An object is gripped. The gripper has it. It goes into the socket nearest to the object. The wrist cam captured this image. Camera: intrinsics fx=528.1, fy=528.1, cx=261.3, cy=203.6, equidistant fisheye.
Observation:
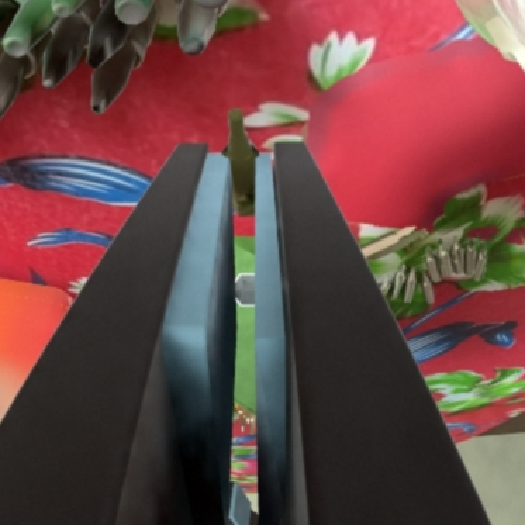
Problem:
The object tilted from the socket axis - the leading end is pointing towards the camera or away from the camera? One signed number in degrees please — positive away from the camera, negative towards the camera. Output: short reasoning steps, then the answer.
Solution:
If it were straight, the object would be seen about 26° from end-on
It's seen about 25° from end-on
Its tail end leans 26 - 25 = 1° towards the camera, so its leading end points away from the camera
Answer: 1
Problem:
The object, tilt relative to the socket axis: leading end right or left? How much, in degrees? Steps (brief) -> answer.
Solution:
Leading end at (247, 206)
20 mm back along its center line: (238, 136)
If it were straight, that would be at (237, 136)
The difference has a component of 0.5 px right
At about 8.28 px/mm, that's 0.5 / 8.28 = 0.1 mm
Its tail end leans asin(0.1 / 20) = 0° that way
Answer: 0°
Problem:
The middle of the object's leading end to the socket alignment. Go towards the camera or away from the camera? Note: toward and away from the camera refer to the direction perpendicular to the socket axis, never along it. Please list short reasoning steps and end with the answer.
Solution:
Leading end at (247, 206), socket at (251, 289)
Gap along the axis ≈ 56.1 mm
Pushed straight in, it lands at (260, 301)
Its miss has a component of 12.9 px towards the camera
Scale that way ≈ 3.77 px/mm
Offset = 12.9 / 3.77 = 3.4 mm
Answer: Away
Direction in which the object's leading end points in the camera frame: [0.03, 0.42, 0.90]
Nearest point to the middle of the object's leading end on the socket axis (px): (232, 189)
